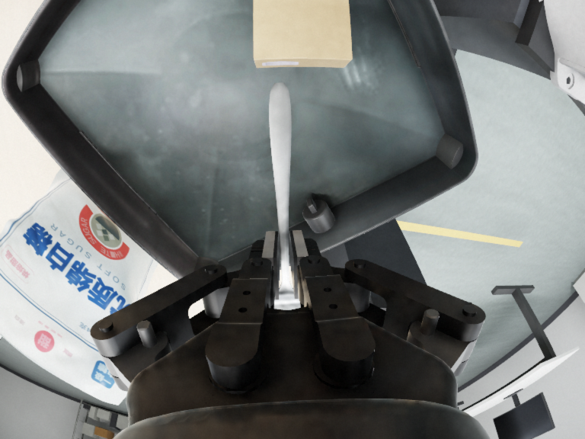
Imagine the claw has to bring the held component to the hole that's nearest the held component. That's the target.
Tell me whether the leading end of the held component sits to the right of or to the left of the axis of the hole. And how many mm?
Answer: 0.7 mm left
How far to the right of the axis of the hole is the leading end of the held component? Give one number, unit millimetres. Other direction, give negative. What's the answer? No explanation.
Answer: -0.7
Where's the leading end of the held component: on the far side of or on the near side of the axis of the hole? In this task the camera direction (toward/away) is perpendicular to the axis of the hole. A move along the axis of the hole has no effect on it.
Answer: near side
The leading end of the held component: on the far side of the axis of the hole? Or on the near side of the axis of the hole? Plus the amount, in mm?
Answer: 4.3 mm to the near side
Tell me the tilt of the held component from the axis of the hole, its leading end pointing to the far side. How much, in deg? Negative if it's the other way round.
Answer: -5
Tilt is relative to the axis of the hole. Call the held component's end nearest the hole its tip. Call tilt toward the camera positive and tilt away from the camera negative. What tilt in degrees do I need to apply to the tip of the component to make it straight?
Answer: -5°
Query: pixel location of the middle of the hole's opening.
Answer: (280, 63)
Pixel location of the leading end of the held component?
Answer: (279, 82)
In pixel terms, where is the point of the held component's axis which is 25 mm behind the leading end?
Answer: (280, 132)
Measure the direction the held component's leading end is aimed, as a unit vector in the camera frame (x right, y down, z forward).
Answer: [-0.02, -0.93, -0.37]
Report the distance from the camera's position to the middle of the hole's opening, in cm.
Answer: 14.9 cm
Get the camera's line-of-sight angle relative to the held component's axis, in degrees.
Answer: 84
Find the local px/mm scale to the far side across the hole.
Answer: 0.5
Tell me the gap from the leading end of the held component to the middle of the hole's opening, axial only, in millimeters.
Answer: 11.4
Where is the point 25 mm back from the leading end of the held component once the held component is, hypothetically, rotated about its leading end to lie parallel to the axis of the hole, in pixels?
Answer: (280, 132)
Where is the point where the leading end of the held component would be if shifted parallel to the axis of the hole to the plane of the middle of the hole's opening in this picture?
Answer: (278, 61)
